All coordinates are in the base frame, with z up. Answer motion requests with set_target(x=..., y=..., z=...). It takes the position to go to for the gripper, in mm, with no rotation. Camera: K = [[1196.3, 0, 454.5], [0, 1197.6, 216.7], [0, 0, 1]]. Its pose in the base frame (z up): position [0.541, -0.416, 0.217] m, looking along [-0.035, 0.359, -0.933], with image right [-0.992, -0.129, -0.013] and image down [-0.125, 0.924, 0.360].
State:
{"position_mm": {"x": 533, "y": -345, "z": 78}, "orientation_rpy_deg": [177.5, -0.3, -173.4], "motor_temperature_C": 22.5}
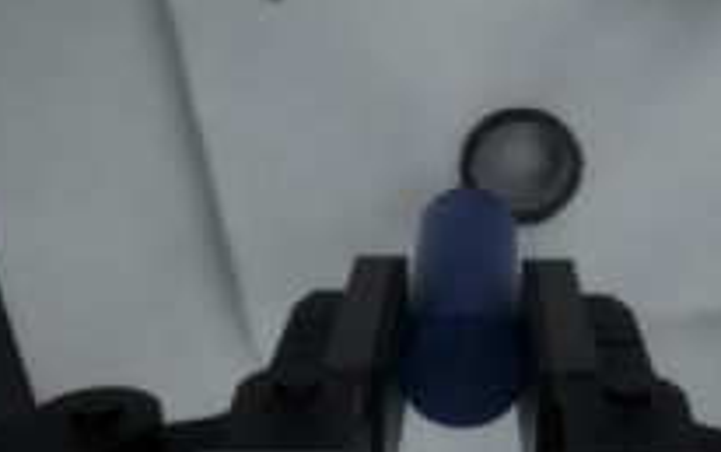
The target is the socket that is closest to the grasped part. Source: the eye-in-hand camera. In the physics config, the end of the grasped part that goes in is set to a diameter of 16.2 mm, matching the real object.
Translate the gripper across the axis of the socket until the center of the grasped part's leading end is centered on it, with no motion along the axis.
set_target(x=524, y=-351, z=78)

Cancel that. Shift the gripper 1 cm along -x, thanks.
set_target(x=523, y=-345, z=78)
